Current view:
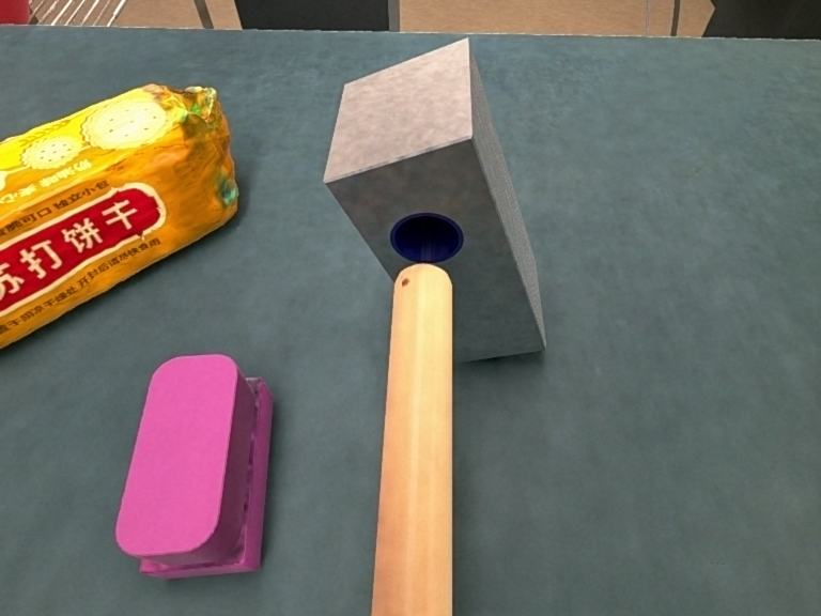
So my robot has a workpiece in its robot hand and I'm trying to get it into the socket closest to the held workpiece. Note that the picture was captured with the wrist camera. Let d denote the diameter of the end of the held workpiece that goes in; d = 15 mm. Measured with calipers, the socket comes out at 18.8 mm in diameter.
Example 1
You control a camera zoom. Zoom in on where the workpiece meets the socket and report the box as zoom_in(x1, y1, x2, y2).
zoom_in(270, 130, 590, 450)
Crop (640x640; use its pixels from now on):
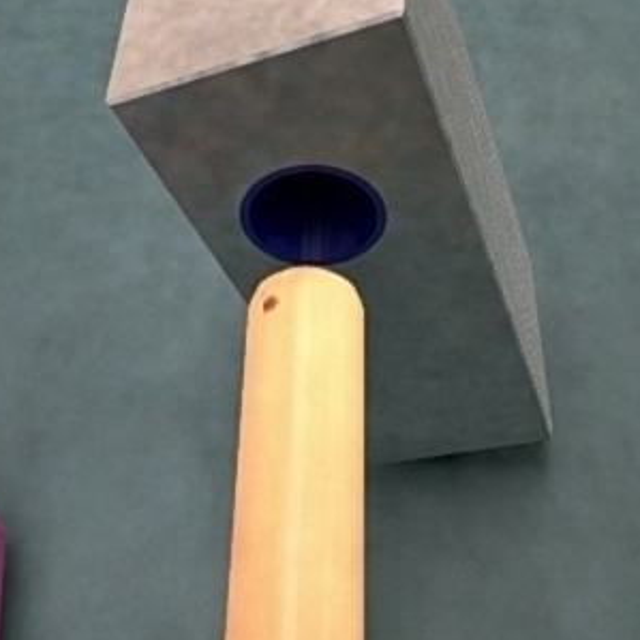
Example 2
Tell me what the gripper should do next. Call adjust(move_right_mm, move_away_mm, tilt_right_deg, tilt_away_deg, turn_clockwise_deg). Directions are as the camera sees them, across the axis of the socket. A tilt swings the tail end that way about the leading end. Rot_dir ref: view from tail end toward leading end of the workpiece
adjust(0.4, 5.3, 0, -5, 0)
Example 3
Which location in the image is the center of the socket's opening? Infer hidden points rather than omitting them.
x=312, y=218
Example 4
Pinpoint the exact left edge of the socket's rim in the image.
x=248, y=216
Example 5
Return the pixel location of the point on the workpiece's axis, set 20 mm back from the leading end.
x=302, y=417
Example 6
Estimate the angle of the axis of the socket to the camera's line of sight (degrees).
47.1
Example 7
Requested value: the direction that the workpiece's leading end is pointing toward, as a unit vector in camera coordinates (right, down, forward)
[0.04, -0.87, 0.49]
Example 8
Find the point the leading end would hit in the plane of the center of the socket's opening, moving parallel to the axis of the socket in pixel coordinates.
x=310, y=192
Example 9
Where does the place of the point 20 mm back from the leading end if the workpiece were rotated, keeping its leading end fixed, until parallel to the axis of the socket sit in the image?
x=301, y=410
